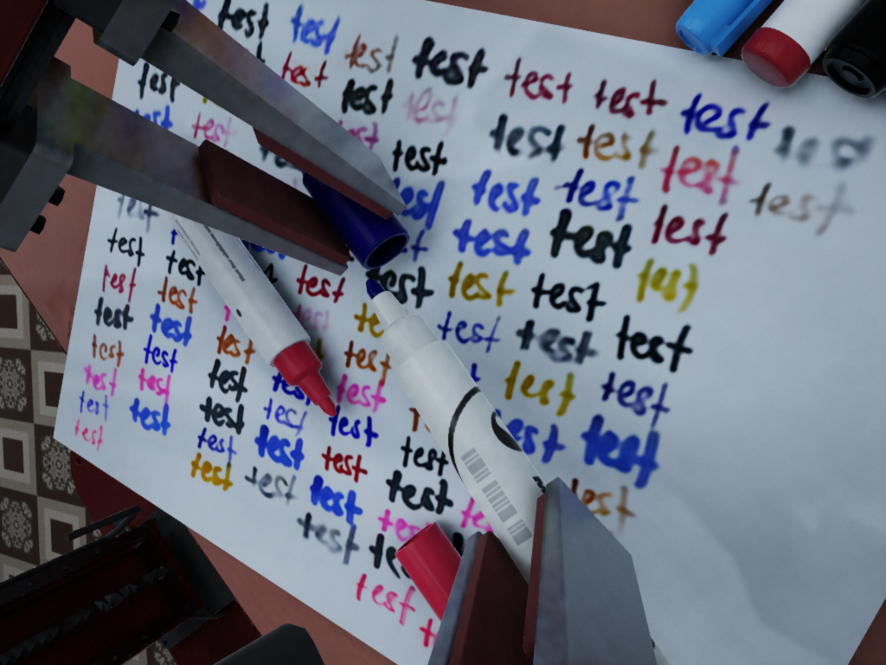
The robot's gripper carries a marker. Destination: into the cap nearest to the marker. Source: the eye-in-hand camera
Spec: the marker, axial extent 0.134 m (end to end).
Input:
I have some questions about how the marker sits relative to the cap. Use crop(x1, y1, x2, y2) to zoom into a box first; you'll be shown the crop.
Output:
crop(280, 210, 460, 390)
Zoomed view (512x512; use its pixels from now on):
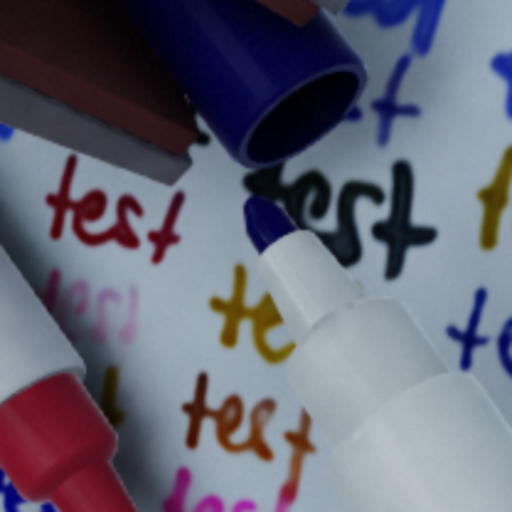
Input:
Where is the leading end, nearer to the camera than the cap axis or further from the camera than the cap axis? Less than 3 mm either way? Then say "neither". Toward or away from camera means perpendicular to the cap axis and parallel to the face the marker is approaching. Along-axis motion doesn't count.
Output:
Nearer
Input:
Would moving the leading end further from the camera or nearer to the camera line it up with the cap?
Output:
Further
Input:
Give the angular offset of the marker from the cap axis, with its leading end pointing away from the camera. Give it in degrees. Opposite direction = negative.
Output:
6
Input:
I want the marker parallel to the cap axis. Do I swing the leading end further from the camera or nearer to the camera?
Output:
Nearer
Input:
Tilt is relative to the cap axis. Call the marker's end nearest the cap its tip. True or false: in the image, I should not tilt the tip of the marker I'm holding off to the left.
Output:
False
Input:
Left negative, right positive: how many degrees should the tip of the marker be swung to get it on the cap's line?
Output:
-2°
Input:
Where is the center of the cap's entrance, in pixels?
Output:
[303, 117]
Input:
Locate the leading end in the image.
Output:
[248, 196]
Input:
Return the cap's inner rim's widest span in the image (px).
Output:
136 px
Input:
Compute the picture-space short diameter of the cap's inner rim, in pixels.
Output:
51 px
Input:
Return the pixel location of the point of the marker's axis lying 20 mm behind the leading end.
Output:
[360, 363]
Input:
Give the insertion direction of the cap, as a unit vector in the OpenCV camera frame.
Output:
[-0.59, -0.78, 0.20]
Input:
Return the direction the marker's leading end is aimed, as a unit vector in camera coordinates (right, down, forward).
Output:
[-0.54, -0.78, 0.30]
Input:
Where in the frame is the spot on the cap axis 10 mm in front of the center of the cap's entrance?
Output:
[361, 194]
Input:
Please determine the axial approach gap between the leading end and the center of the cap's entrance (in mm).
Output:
6.0 mm
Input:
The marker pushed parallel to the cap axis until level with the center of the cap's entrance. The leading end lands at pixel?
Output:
[213, 148]
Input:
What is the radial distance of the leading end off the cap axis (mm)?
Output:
11.5 mm
